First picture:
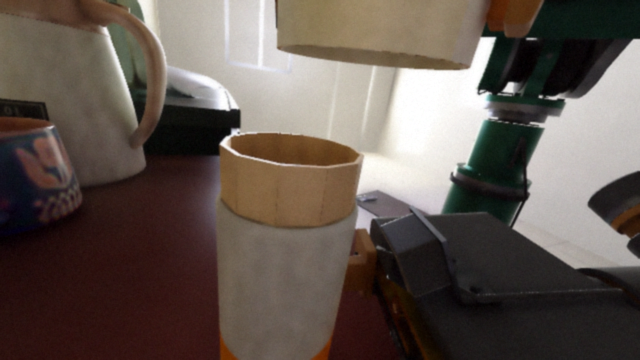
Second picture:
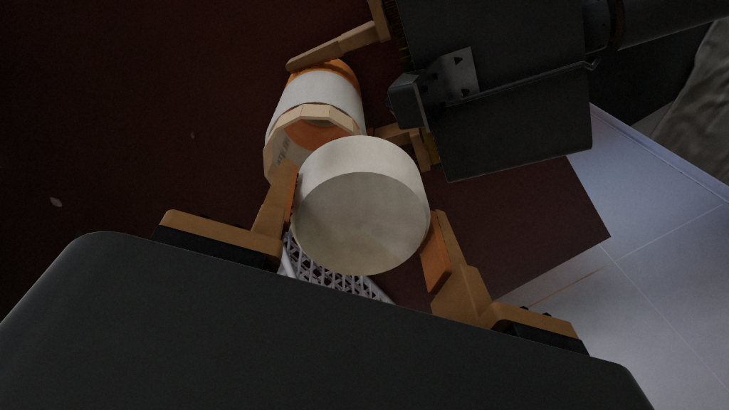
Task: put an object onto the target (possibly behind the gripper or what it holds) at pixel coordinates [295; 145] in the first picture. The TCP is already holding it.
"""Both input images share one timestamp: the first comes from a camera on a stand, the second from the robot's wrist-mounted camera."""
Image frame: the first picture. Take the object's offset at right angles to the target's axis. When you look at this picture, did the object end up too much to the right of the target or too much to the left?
right
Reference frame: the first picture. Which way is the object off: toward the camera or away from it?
Toward the camera, 4 mm.
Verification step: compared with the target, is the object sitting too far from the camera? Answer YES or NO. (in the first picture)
NO
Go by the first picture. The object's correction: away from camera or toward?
Away from the camera.
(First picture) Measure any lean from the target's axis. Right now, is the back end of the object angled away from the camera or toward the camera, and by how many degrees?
Toward the camera, 4.8 degrees
